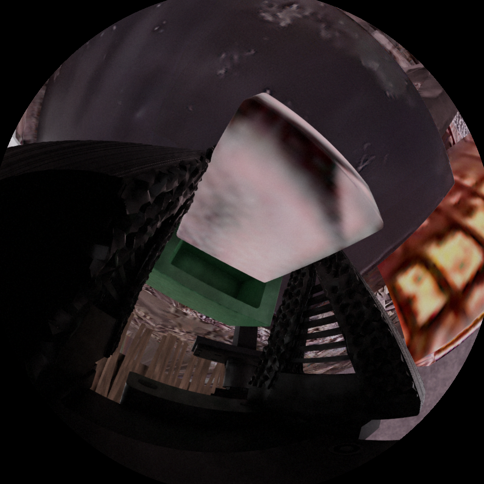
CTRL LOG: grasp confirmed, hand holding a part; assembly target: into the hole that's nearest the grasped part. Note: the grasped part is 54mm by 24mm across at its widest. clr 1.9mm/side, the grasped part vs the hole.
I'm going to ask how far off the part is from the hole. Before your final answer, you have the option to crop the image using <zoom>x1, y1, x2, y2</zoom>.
<zoom>110, 140, 360, 390</zoom>
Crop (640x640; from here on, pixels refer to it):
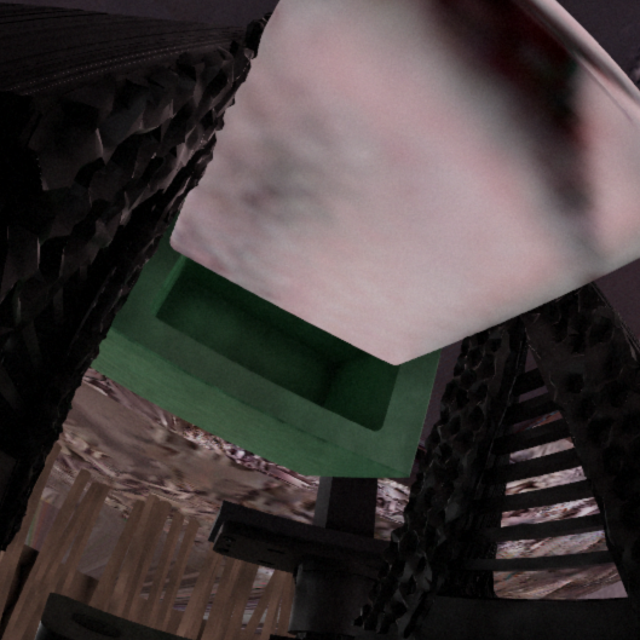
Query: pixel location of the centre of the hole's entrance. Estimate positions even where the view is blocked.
(292, 325)
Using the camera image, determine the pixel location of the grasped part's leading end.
(305, 267)
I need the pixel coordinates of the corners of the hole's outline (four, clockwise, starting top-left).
(208, 212), (409, 332), (380, 434), (146, 311)
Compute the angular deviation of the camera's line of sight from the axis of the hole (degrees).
28
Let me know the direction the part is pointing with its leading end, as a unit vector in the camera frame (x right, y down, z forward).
[-0.48, 0.40, 0.78]
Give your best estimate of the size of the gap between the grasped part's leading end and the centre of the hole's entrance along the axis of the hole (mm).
9.6
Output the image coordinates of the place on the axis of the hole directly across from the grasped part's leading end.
(311, 312)
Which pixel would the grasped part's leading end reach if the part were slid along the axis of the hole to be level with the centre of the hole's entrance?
(287, 283)
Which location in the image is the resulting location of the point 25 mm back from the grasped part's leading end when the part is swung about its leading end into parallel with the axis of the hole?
(367, 209)
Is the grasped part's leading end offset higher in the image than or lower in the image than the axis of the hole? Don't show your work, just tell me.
higher
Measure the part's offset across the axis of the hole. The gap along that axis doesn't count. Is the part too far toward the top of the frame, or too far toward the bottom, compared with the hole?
Too far toward the top
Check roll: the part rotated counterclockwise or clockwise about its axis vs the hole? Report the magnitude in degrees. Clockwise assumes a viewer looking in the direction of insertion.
3° counterclockwise
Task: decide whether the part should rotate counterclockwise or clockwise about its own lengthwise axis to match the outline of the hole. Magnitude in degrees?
3° clockwise
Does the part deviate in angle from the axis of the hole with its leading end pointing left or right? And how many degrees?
1° left
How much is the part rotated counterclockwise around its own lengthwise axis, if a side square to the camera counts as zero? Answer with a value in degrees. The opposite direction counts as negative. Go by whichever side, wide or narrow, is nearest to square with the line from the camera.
22
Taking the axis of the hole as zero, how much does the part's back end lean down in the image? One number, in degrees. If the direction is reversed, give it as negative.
-1
